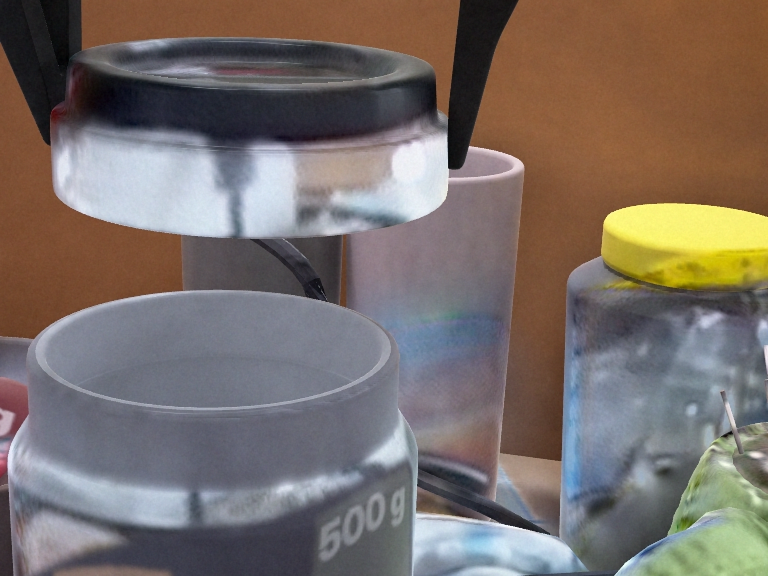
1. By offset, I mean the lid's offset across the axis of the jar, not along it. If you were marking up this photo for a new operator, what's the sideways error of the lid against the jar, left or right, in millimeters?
Right, 8.1 mm
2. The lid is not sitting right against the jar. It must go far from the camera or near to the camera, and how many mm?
Near to the camera, by 7.3 mm.
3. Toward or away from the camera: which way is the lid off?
Away from the camera
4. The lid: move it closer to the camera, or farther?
Closer
